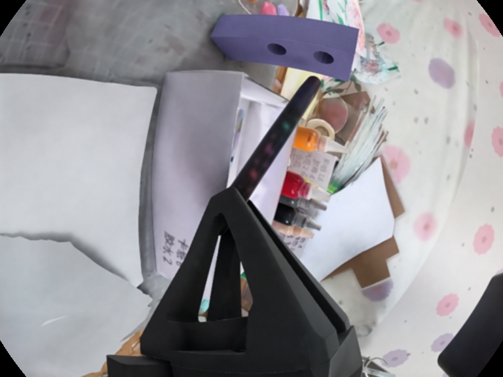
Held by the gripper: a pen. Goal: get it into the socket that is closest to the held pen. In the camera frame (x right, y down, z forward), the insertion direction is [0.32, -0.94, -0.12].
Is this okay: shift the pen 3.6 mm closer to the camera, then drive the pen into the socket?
No. Tilt the pen's back end 13 degrees right and 15 degrees farther from the camera, pivoting on its leading end. Then make that move, and push it straight in.
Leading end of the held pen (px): (315, 79)
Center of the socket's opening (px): (323, 57)
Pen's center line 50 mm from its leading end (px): (276, 136)
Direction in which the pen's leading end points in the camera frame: [0.55, -0.83, 0.10]
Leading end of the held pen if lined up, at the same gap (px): (317, 77)
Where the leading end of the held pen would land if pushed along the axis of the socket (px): (321, 60)
